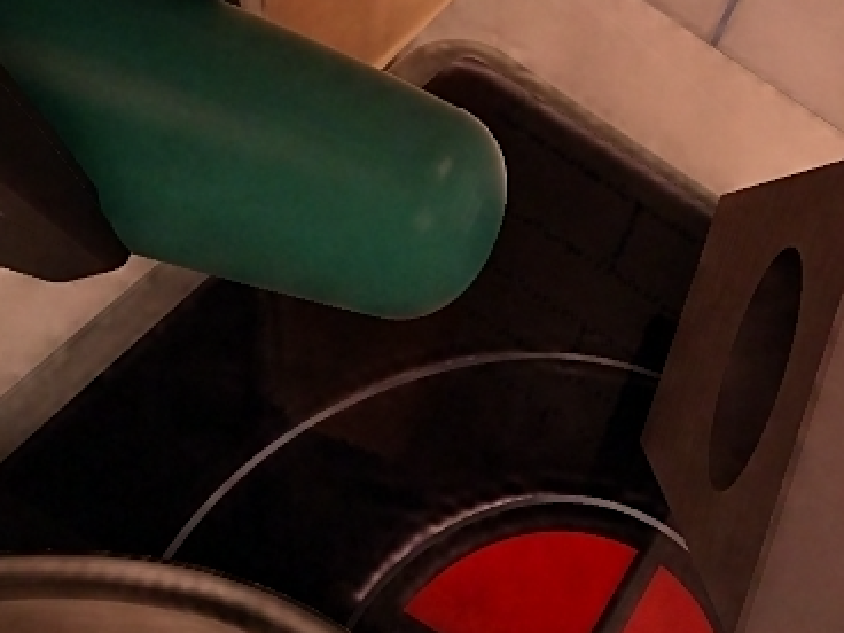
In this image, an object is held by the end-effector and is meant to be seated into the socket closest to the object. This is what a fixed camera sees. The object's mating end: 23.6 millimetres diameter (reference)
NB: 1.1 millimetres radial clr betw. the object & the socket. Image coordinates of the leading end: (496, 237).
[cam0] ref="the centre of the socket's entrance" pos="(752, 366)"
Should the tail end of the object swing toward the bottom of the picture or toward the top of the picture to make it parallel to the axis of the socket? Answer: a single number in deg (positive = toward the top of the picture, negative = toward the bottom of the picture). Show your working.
Leading end at (496, 237)
30 mm back along its center line: (188, 132)
If it were straight, that would be at (188, 138)
The difference has a component of 5.6 px toward the top of the picture
At about 10.42 px/mm, that's 5.6 / 10.42 = 0.5 mm
Its tail end leans asin(0.5 / 30) = 1° that way, so its leading end points toward the bottom of the picture
Final answer: -1
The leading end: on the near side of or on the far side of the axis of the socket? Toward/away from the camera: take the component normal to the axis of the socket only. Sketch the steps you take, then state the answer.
Leading end at (496, 237), socket at (752, 366)
Gap along the axis ≈ 28.3 mm
Pushed straight in, it lands at (749, 318)
Its miss has a component of 17.3 px to the far side
Scale that way ≈ 2.05 px/mm
Offset = 17.3 / 2.05 = 8.4 mm
Final answer: Far side
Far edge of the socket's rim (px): (729, 356)
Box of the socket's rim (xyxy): [708, 246, 802, 491]
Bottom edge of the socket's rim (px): (713, 489)
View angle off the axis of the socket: 77°
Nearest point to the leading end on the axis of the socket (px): (476, 281)
